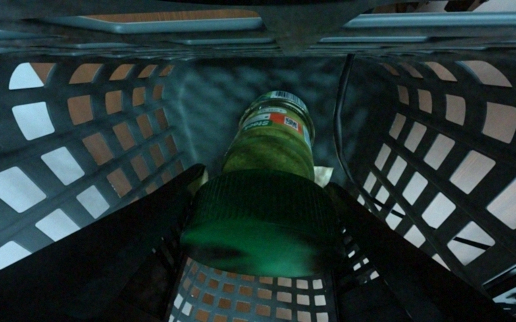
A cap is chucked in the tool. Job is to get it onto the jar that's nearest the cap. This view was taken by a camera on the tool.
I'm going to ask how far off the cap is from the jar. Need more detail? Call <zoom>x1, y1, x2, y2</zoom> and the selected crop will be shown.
<zoom>150, 50, 390, 290</zoom>
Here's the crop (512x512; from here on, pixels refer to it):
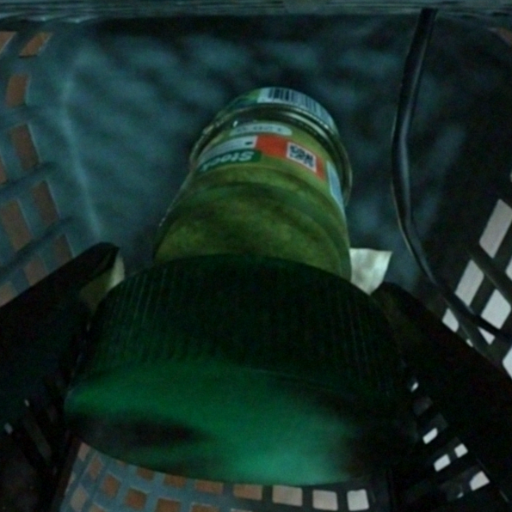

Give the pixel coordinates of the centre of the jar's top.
x=243, y=297

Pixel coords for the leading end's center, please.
x=240, y=349

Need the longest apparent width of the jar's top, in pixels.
198

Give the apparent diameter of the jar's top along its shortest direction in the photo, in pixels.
143

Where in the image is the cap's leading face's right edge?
x=383, y=362

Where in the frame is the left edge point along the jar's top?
x=148, y=281

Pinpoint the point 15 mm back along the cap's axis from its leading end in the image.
x=236, y=418

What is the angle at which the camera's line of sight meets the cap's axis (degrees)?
62

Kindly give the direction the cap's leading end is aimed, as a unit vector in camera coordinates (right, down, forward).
[0.07, -0.71, 0.70]

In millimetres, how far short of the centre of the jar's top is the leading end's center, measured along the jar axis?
26.2 mm

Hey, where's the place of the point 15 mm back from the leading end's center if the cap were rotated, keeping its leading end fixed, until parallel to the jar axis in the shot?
x=230, y=411

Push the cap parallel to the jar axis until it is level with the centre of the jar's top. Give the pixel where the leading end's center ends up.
x=252, y=275

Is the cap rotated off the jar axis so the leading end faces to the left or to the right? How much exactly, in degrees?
6° left

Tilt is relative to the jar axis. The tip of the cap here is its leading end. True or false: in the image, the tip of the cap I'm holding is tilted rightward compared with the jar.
False

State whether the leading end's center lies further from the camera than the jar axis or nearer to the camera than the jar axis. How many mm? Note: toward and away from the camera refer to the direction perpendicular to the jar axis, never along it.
9.6 mm nearer

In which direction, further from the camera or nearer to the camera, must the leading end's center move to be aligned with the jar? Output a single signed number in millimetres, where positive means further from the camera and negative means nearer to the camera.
9.6

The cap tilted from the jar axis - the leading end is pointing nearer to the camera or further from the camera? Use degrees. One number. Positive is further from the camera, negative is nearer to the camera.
-10

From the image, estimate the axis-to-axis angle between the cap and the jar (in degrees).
11

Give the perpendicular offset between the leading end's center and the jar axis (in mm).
9.7
